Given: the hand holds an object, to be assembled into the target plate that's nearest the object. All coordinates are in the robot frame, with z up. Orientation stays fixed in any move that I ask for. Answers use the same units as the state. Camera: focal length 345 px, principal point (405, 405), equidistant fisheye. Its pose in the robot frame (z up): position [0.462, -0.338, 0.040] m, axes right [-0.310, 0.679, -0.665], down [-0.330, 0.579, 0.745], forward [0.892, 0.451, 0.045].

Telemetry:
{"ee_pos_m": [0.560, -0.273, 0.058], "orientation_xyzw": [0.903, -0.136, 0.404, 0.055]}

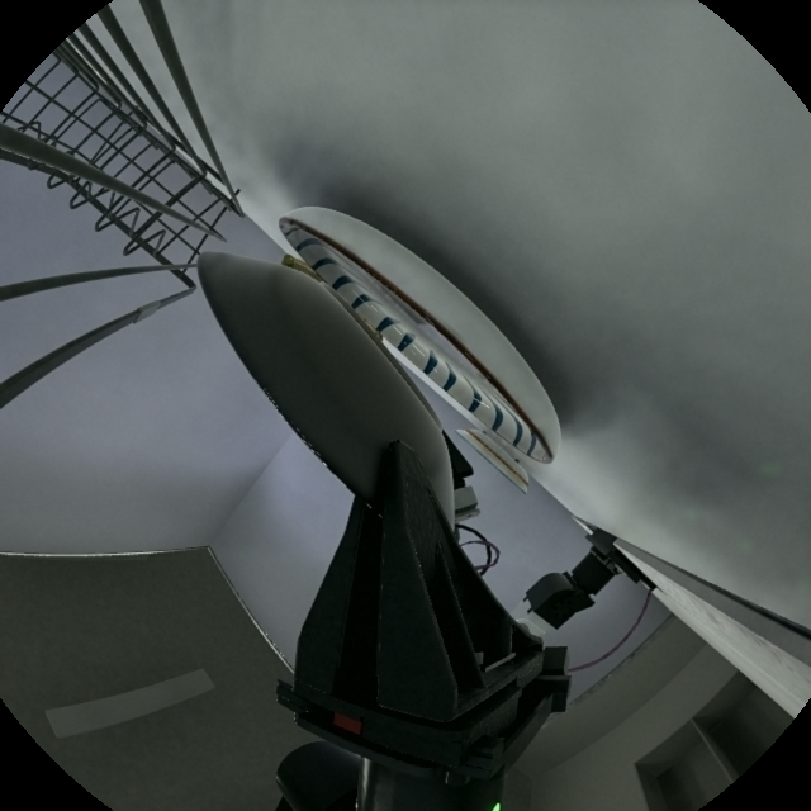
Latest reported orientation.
[0.903, -0.136, 0.404, 0.055]
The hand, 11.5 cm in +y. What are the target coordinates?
[0.560, -0.158, 0.058]
